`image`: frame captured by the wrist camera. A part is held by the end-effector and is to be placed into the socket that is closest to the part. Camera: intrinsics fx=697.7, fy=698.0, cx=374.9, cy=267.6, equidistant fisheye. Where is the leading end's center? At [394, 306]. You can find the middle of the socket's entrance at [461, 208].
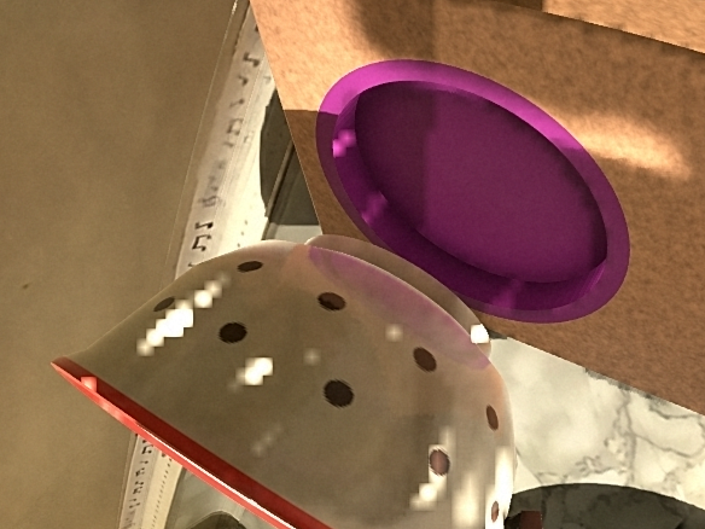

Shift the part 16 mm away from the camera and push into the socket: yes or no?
No. That move goes the wrong way. Tilt the part's tail end 2° left and 5° toward the camera, pivoting on its leading end. Move the part 16 mm toward the camera. Then slide it straight in.
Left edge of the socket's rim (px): [335, 124]
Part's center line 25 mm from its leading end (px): [341, 389]
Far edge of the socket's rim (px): [419, 270]
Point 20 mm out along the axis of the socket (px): [422, 266]
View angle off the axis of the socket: 54°
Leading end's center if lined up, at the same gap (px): [411, 281]
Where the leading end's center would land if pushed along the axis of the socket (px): [441, 235]
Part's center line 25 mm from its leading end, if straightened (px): [339, 385]
